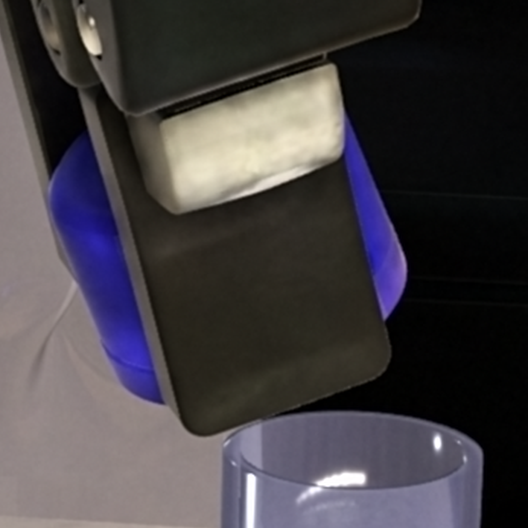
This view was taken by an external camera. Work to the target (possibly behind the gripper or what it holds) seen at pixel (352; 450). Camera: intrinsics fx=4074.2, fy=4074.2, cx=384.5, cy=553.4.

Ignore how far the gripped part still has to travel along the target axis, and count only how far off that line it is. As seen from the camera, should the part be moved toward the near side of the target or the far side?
near
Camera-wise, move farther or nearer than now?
Nearer
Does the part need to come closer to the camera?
Yes.
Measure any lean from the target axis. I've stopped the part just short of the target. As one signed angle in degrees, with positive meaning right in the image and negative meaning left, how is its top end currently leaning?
-20.6°
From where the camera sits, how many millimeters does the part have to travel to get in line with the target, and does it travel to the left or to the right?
9 mm, to the right
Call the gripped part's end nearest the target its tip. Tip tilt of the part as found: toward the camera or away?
As found, the tip is tilted 14.3° away from the camera.
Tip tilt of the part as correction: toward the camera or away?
As correction, the tip should be tilted 14.3° toward the camera.
